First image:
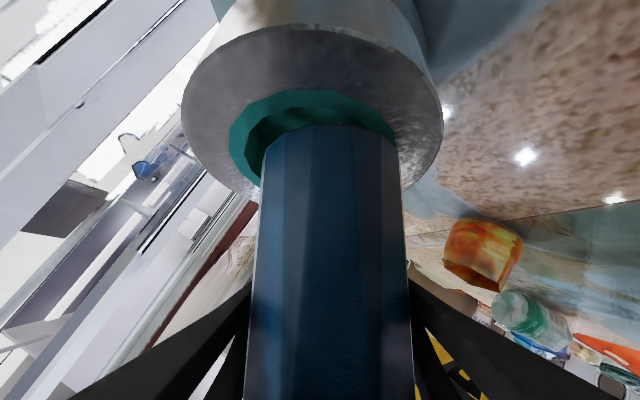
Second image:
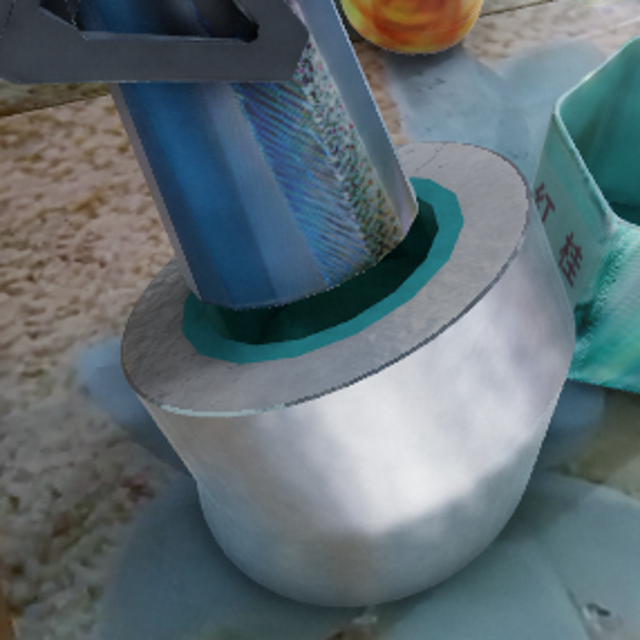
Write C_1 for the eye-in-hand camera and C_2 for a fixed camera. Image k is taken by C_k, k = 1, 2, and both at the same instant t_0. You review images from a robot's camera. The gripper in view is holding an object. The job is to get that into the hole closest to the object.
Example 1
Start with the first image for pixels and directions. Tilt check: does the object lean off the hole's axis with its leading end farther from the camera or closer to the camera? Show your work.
If it were straight, the object would be seen about 53° from end-on
It's seen about 57° from end-on
Its tail end leans 57 - 53 = 4° farther from the camera, so its leading end points closer to the camera
=> closer
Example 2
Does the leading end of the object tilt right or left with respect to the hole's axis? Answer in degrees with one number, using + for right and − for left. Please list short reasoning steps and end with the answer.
Leading end at [330, 170]
50 mm back along its center line: [329, 256]
If it were straight, that would be at [329, 254]
The difference has a component of 0.4 px right
At about 2.06 px/mm, that's 0.4 / 2.06 = 0.2 mm
Its tail end leans asin(0.2 / 50) = 0° that way
=> 0
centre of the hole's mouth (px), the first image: [312, 164]
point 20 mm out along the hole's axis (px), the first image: [311, 192]
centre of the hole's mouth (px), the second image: [319, 262]
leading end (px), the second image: [303, 240]
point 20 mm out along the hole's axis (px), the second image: [293, 209]
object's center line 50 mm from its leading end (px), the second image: [242, 95]
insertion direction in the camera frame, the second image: [0.33, 0.71, 0.63]
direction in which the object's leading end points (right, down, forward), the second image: [0.27, 0.74, 0.61]
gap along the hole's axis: 4.2 mm
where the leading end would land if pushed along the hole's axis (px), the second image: [308, 251]
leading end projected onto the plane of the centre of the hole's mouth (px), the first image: [330, 165]
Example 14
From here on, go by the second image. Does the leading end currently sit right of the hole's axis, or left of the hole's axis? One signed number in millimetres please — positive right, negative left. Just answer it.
-1.5
